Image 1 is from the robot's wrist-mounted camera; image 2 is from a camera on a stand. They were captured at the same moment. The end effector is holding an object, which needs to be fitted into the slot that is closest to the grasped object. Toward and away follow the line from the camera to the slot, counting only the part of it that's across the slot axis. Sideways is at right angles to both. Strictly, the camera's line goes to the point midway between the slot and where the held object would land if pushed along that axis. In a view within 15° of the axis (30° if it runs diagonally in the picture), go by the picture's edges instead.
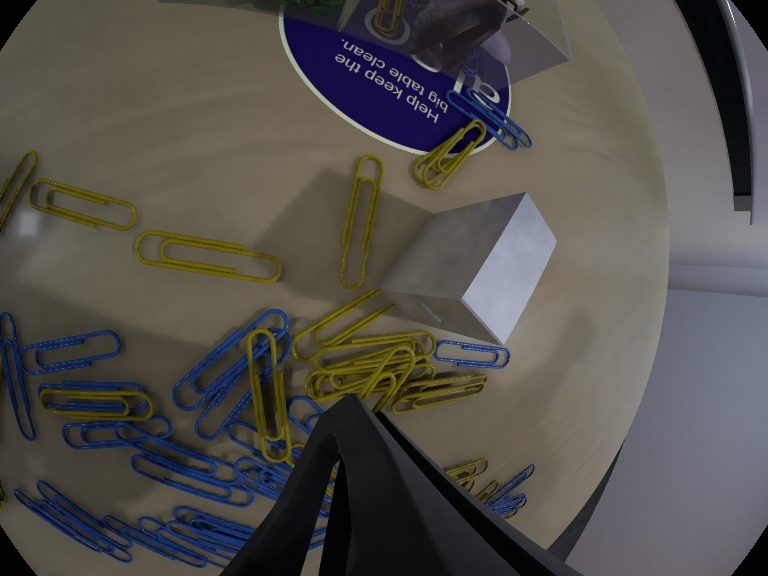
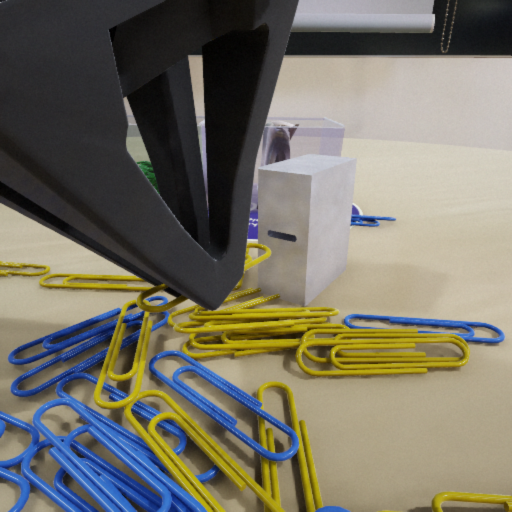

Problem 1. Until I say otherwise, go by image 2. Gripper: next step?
Turn the object 5° counterclockwise, as seen from its tail end. Then push it straight in.
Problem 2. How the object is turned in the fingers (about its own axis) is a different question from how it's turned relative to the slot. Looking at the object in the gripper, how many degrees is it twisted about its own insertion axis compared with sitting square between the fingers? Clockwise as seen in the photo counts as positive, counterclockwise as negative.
5°
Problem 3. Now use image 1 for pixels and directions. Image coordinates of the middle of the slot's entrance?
(432, 313)
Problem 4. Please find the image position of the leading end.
(410, 347)
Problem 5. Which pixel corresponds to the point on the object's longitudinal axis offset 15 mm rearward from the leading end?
(381, 387)
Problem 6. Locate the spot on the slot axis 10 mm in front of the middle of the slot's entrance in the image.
(414, 339)
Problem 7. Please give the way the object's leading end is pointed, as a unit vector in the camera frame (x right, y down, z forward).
[0.59, -0.77, 0.25]
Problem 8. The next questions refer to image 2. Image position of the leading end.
(263, 246)
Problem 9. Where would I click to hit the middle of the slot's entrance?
(281, 236)
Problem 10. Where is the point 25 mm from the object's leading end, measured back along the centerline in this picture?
(214, 272)
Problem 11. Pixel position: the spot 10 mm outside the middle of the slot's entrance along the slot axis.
(266, 244)
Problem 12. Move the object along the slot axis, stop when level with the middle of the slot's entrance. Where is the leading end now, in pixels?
(282, 235)
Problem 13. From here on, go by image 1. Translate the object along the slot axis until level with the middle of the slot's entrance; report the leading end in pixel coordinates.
(433, 314)
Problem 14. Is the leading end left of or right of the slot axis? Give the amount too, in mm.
0.3 mm right
